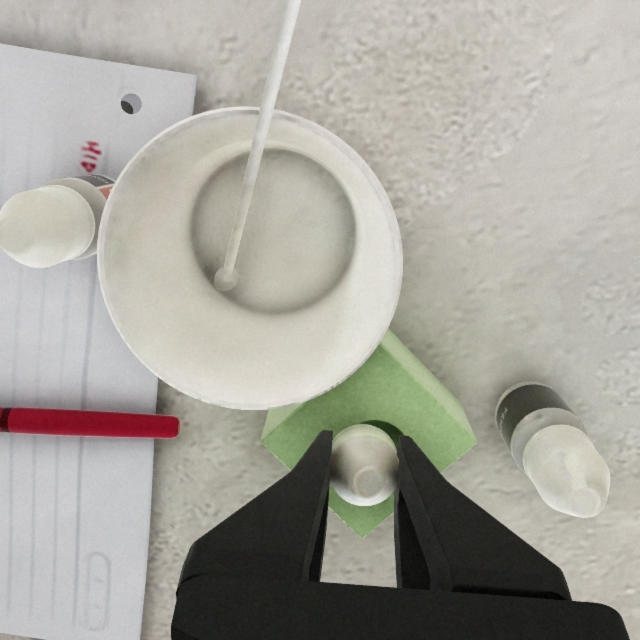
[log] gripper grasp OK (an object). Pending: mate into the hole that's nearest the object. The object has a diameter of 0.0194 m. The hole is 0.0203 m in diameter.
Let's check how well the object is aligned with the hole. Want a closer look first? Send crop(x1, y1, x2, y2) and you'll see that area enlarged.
crop(270, 360, 440, 530)
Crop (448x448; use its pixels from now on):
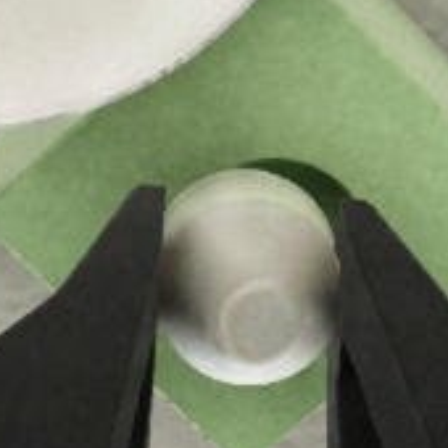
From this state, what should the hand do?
Swing the object's tail end 13° further from the camera, pivoting on its leading end. Shift the object 0.0033 m to the right. Then guide it straight in.
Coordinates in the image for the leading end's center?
(243,259)
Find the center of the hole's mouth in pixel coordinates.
(274,246)
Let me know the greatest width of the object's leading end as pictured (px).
184 px
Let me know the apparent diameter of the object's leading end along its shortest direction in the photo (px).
181 px
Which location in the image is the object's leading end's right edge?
(335,253)
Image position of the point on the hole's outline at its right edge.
(369,240)
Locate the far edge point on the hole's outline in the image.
(280,333)
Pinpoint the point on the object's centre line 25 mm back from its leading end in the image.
(252,317)
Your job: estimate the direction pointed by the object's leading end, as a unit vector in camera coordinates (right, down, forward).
[0.03, -0.02, 1.00]
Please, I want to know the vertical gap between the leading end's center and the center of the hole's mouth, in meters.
0.0037 m
